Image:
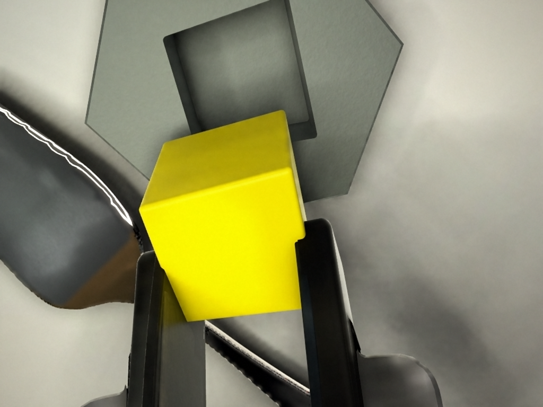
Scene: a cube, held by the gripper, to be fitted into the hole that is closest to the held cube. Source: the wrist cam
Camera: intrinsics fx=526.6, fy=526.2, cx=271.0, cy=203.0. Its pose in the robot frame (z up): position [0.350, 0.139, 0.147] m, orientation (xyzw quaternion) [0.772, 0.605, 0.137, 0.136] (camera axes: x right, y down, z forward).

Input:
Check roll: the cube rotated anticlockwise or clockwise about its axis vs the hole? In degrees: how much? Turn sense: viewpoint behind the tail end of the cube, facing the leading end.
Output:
Clockwise, 2°
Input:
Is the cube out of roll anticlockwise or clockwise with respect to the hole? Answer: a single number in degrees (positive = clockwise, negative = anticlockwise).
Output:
2
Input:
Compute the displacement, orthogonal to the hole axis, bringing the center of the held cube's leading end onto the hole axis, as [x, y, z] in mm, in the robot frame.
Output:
[-20.5, 6.2, 0.0]
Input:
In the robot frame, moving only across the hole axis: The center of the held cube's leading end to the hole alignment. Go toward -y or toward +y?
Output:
+y
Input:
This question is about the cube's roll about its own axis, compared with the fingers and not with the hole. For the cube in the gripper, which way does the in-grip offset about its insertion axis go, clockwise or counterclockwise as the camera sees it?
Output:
clockwise
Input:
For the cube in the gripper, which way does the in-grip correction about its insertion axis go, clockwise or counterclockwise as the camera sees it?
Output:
counterclockwise
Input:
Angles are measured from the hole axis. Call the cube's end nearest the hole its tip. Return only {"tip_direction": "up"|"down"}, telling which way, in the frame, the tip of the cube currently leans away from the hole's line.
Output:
{"tip_direction": "up"}
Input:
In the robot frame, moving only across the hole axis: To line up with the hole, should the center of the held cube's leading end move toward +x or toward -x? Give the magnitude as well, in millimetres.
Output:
-x, 20.5 mm
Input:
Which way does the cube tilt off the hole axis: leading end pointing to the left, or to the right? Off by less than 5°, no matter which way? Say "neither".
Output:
neither
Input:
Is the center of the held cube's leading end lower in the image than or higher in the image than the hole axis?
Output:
Lower
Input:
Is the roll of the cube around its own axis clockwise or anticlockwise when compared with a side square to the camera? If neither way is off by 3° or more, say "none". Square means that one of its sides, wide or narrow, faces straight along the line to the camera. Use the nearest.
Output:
Anticlockwise
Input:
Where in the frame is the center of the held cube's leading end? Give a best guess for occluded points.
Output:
(238, 183)
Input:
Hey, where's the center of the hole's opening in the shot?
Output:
(241, 84)
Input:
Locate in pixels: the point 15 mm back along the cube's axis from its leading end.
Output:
(235, 217)
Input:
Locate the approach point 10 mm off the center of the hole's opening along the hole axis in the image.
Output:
(241, 92)
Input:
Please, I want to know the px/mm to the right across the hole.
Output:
4.4
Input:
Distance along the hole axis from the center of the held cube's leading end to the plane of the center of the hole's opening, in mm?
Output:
Hard to tell when looking along the axis: probably 0 to 10 mm. A look from the side would help.
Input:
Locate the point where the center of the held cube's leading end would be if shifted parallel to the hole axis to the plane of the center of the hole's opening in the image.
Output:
(238, 174)
